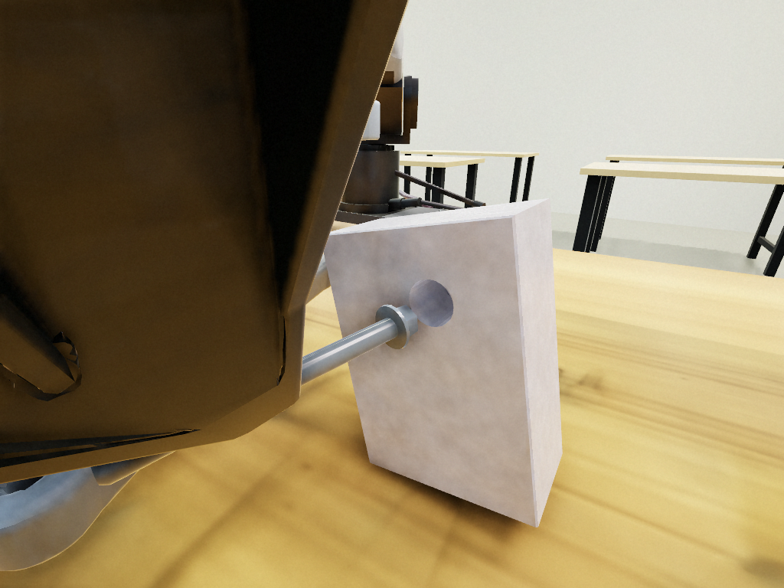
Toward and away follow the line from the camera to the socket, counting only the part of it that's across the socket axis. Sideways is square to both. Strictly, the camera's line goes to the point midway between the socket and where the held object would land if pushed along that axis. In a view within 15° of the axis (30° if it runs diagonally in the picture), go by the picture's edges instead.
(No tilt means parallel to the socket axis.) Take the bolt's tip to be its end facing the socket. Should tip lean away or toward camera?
away

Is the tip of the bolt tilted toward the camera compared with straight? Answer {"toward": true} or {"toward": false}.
{"toward": true}

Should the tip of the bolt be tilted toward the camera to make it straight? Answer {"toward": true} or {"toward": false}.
{"toward": false}

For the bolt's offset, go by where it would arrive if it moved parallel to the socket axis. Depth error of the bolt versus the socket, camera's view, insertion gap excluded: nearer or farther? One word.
farther

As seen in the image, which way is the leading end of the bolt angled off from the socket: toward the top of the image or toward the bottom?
bottom

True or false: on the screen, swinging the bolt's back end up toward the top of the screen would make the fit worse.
True

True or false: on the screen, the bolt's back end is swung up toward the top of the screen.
True
